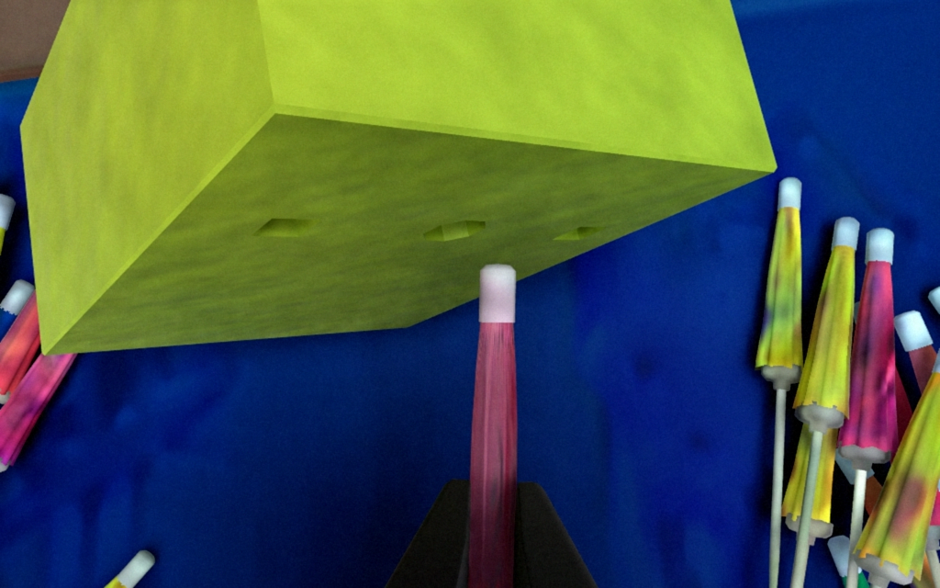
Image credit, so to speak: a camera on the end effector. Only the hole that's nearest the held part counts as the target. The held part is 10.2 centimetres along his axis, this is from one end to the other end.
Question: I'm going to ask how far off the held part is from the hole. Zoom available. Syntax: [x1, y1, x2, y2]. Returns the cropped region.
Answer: [330, 90, 660, 420]
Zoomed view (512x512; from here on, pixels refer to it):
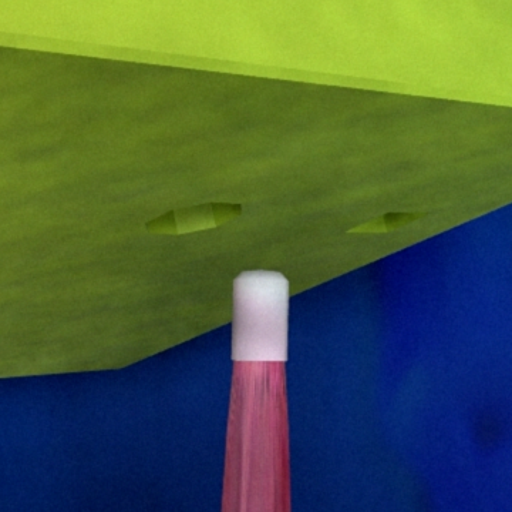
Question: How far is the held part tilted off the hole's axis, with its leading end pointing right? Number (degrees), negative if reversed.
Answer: 12.9
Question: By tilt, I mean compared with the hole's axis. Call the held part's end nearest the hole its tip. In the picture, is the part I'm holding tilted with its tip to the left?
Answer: No
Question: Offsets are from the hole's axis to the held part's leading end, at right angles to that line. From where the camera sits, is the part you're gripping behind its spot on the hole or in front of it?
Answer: In front
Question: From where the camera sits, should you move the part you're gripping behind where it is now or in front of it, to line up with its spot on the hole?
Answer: Behind
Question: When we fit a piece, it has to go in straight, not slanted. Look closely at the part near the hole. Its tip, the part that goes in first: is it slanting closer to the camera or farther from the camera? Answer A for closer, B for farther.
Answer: A
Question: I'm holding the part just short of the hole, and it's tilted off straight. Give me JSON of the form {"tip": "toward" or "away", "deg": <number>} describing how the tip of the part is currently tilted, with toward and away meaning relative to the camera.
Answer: {"tip": "toward", "deg": 9.7}
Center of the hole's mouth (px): [194, 218]
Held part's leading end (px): [261, 269]
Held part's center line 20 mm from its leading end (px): [256, 487]
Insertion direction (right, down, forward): [-0.19, -0.96, 0.18]
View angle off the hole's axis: 74.8°
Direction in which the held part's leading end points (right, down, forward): [0.02, -1.00, 0.01]
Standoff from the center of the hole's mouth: 7 mm
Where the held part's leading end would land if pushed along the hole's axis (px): [246, 201]
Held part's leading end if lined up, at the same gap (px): [207, 285]
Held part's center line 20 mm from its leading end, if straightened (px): [306, 485]
